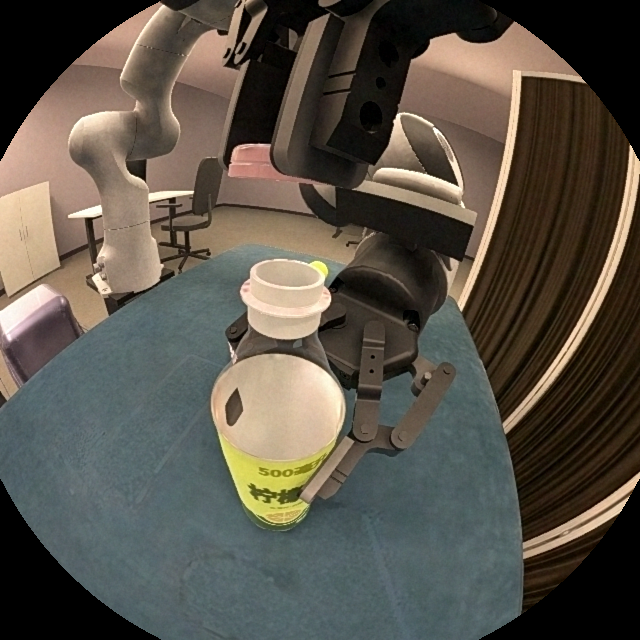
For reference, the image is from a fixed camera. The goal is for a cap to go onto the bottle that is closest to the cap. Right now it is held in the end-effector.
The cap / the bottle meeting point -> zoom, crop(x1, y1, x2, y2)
crop(170, 160, 410, 400)
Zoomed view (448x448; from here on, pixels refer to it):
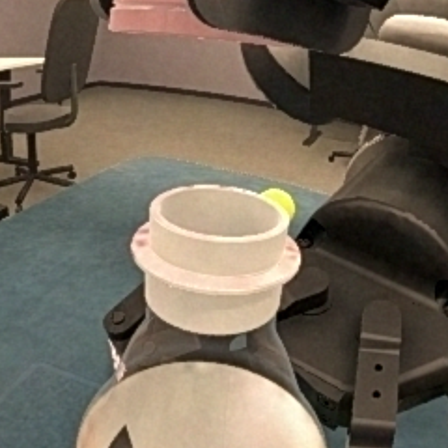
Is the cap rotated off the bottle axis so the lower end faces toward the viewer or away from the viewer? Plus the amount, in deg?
Away, 1°
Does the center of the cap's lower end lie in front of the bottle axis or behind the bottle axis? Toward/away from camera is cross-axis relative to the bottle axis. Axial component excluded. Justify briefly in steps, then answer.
Lower end at (207, 35), bottle at (220, 208)
Gap along the axis ≈ 29.8 mm
Pushed straight on, it lands at (190, 220)
Its miss has a component of 14.0 px toward the viewer
Scale that way ≈ 2.31 px/mm
Offset = 14.0 / 2.31 = 6.1 mm
=> In front
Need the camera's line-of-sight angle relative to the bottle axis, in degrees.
68°
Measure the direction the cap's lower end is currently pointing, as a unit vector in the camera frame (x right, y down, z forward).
[-0.16, 0.82, 0.54]
